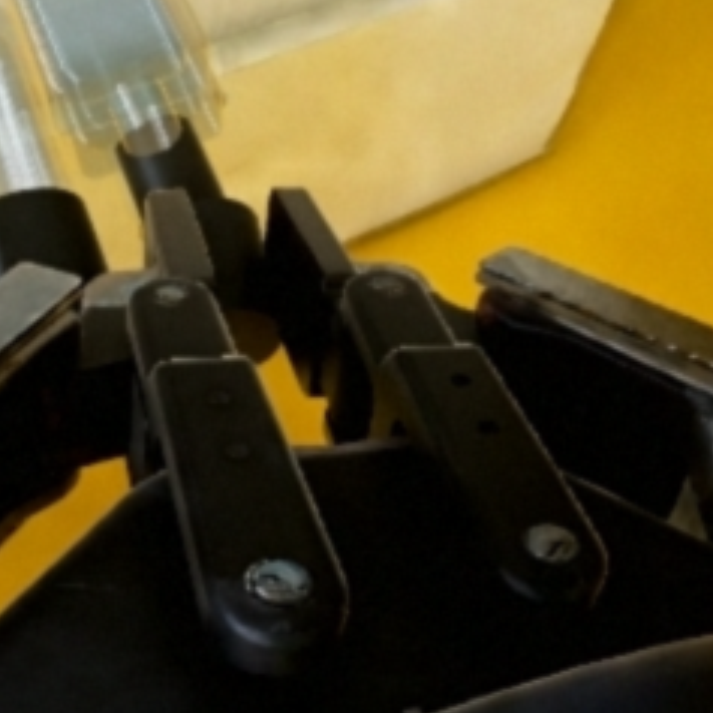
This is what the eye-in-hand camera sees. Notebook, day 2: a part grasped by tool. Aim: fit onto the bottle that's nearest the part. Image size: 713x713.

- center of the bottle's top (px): (153, 138)
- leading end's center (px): (211, 233)
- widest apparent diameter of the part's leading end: 98 px
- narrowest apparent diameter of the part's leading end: 67 px
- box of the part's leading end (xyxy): [163, 197, 260, 266]
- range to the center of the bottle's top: 19.4 cm
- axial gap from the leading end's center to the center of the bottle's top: 23.3 mm
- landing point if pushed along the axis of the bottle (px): (170, 139)
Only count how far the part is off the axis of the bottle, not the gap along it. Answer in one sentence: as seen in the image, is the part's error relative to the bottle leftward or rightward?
Its error is rightward.
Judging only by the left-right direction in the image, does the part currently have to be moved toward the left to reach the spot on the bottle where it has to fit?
Yes
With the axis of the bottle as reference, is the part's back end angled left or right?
left
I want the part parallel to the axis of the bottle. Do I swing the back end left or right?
right
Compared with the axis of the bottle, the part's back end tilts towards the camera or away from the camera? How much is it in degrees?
towards, 19.5°
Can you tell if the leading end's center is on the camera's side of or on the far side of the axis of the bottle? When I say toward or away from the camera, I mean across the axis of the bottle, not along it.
far side
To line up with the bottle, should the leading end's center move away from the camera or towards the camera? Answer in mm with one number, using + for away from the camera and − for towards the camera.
-3.4
